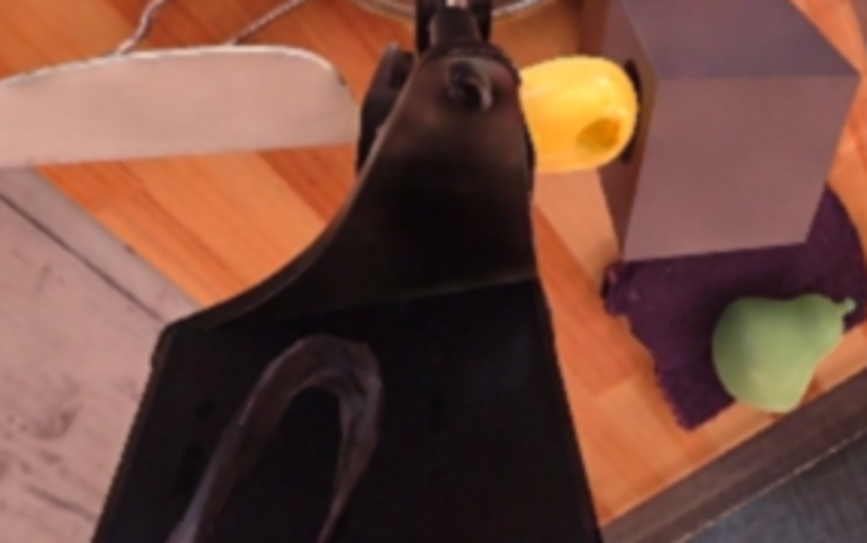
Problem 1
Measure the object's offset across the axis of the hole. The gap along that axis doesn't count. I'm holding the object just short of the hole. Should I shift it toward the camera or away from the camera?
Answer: I should shift it away from the camera.
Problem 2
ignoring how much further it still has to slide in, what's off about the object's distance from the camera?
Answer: it's too close
